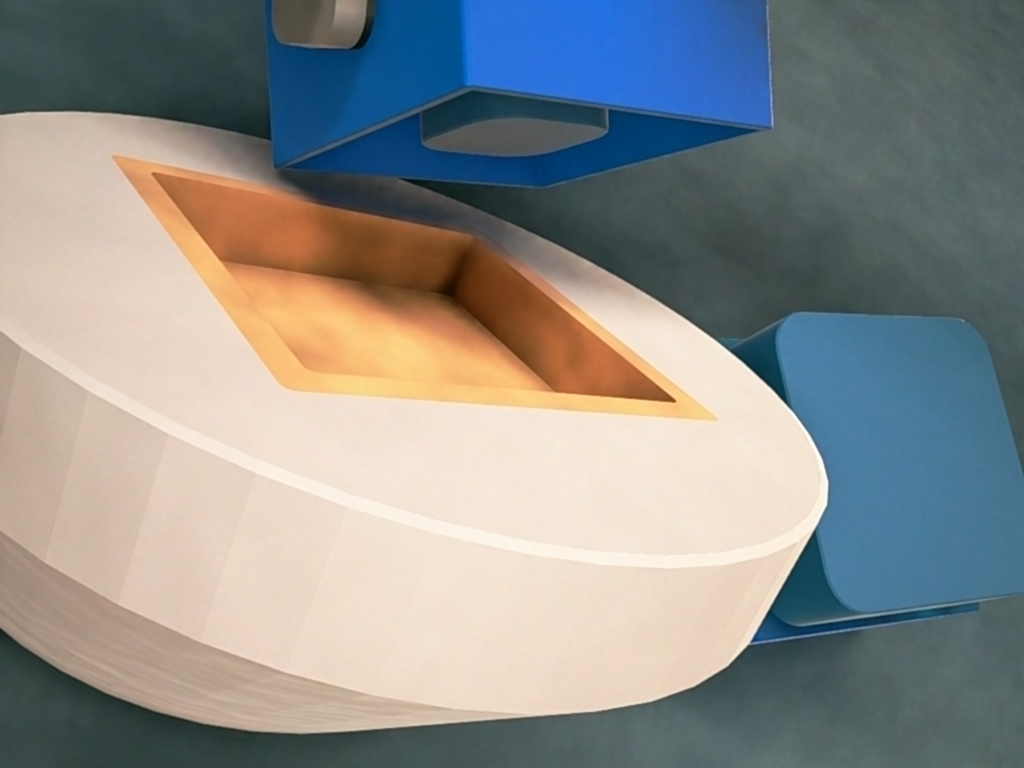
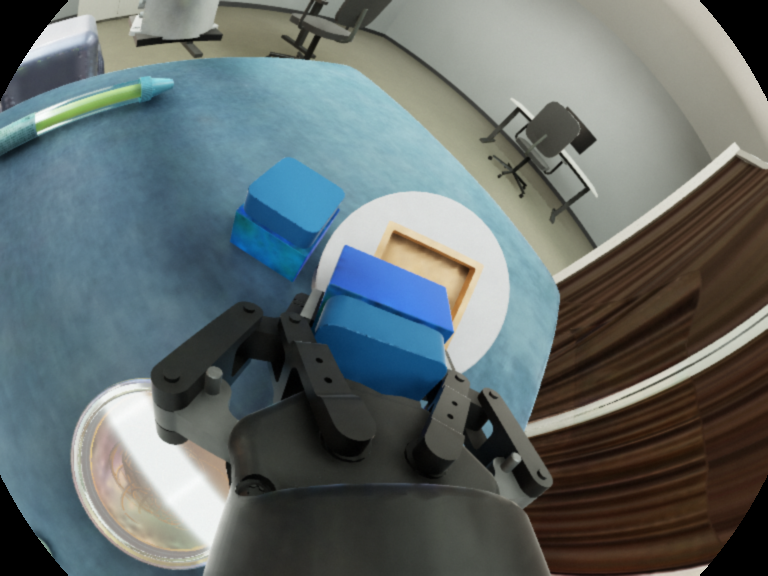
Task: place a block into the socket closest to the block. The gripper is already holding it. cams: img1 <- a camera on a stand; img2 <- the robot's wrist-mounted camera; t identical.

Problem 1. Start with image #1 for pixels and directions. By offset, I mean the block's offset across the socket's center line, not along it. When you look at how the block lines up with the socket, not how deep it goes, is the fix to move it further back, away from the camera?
No

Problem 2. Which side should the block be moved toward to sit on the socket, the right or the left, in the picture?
left

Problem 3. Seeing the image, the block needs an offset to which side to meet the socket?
The left

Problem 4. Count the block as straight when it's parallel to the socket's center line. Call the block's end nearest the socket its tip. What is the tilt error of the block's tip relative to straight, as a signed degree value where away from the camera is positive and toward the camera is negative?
-22°

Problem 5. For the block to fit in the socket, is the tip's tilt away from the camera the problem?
No

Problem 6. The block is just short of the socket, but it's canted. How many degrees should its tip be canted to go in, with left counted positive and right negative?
+24°

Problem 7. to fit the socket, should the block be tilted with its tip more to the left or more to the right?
left
